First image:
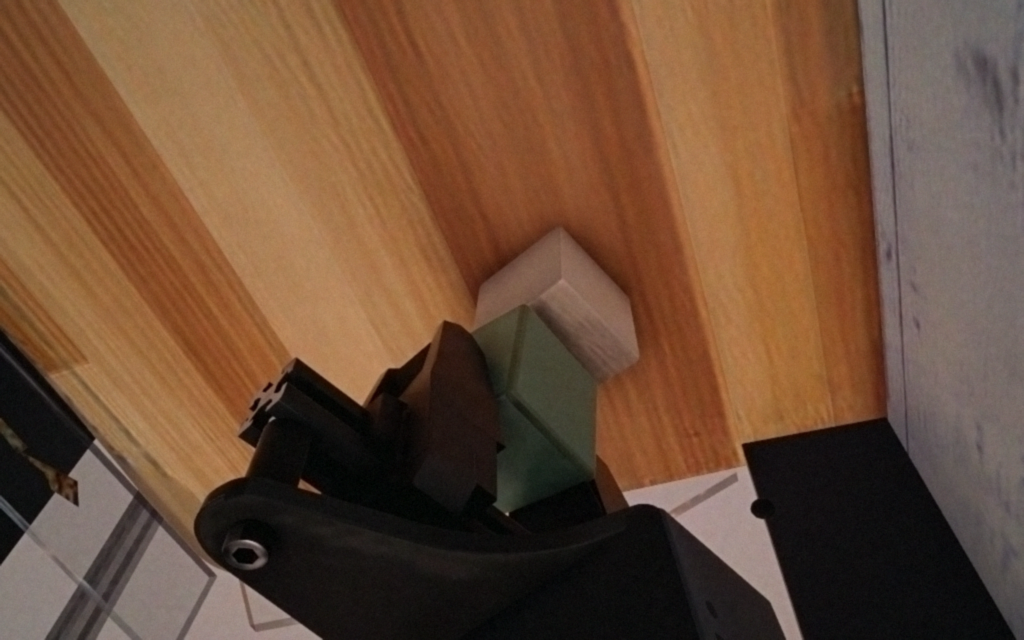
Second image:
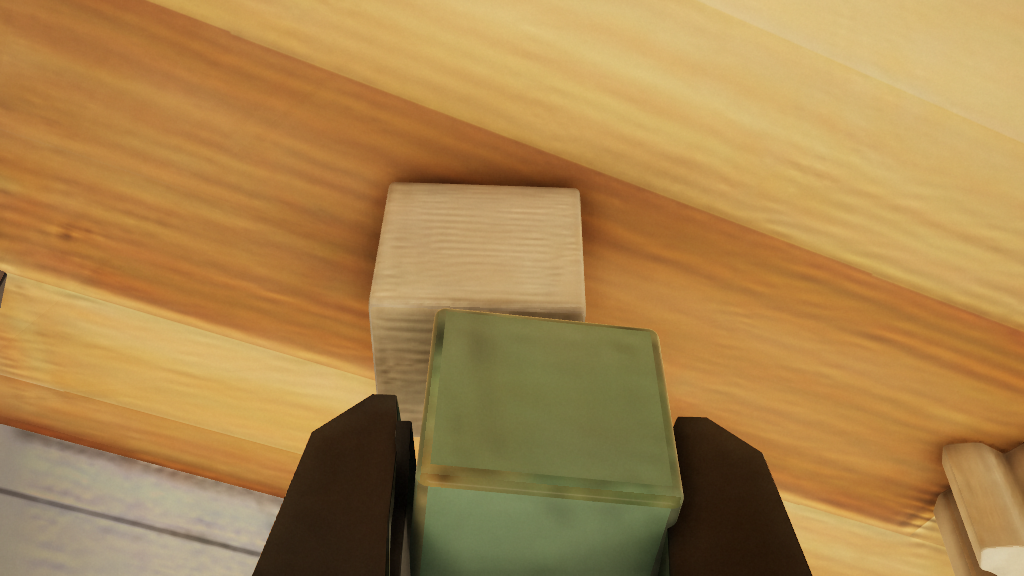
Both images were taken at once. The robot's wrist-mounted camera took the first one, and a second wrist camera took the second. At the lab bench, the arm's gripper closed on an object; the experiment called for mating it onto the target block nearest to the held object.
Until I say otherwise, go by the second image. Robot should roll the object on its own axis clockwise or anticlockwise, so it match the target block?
anticlockwise
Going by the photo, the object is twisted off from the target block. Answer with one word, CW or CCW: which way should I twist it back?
CCW
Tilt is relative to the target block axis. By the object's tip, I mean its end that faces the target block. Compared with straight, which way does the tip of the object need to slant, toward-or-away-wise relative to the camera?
Toward the camera
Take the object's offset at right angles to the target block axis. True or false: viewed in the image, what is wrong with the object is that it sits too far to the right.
True
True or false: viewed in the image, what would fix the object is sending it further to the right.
False
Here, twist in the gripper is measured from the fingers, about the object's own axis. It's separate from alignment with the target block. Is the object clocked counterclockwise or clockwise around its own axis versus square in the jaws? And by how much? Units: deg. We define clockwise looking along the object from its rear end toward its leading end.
5° clockwise
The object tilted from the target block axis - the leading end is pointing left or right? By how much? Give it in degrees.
0°
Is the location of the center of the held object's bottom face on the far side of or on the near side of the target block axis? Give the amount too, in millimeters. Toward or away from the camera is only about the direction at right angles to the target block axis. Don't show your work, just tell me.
6 mm to the near side
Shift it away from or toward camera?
Away
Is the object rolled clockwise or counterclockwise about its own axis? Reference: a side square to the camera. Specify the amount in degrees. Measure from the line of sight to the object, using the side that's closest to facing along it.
7° clockwise
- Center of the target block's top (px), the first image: (555, 353)
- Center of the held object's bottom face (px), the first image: (511, 369)
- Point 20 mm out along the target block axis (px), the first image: (556, 408)
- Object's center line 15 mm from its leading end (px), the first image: (504, 415)
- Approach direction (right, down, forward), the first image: [0.04, -0.56, 0.83]
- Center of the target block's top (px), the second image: (476, 380)
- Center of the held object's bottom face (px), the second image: (533, 398)
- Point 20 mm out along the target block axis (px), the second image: (470, 493)
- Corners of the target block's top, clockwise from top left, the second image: (365, 305), (587, 312), (572, 446), (379, 440)
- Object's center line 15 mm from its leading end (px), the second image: (533, 481)
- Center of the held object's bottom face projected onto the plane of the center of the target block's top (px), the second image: (533, 351)
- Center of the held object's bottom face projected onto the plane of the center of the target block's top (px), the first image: (513, 347)
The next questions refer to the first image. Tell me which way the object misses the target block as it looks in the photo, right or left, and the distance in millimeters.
Left, 10 millimeters
